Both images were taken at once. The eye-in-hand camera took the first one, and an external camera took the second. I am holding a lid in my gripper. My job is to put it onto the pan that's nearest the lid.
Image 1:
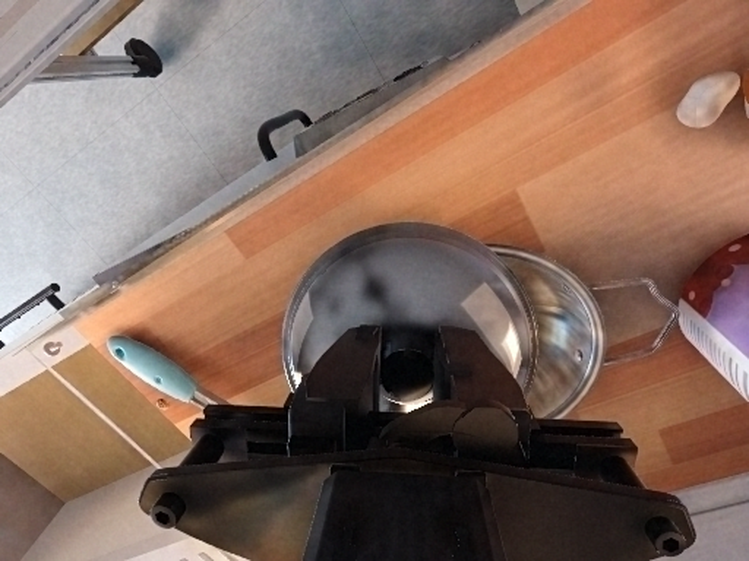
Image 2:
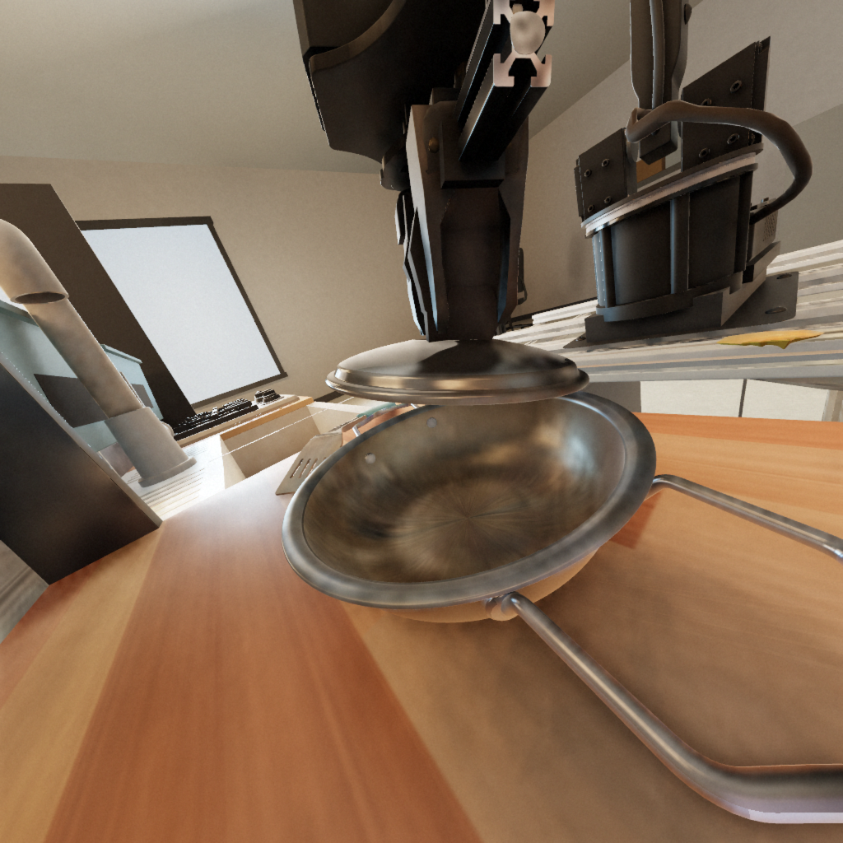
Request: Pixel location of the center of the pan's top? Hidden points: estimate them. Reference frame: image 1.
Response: (476, 358)
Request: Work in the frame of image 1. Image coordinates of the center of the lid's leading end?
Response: (407, 349)
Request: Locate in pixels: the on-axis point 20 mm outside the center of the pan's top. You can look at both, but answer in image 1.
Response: (483, 393)
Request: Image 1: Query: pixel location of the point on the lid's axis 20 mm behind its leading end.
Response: (407, 371)
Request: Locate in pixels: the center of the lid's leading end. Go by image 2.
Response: (450, 375)
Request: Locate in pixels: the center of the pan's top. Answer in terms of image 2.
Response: (444, 444)
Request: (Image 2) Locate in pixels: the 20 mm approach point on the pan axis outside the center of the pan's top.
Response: (424, 382)
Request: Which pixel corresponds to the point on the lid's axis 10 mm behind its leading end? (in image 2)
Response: (451, 348)
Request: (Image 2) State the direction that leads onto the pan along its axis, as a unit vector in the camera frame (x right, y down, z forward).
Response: [0.30, 0.90, 0.33]
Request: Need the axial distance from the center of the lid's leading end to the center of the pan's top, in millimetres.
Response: 13.7 mm
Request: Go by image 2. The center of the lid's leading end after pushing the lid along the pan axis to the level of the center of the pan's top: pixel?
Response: (459, 408)
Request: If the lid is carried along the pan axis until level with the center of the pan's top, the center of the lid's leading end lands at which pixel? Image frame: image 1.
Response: (408, 328)
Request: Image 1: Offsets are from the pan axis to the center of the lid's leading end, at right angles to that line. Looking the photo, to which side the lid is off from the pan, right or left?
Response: Left
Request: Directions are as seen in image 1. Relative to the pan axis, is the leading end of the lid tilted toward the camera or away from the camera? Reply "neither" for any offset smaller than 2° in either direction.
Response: Away
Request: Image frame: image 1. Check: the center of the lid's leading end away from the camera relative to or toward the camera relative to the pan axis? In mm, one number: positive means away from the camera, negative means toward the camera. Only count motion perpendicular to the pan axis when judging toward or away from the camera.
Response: -16.3
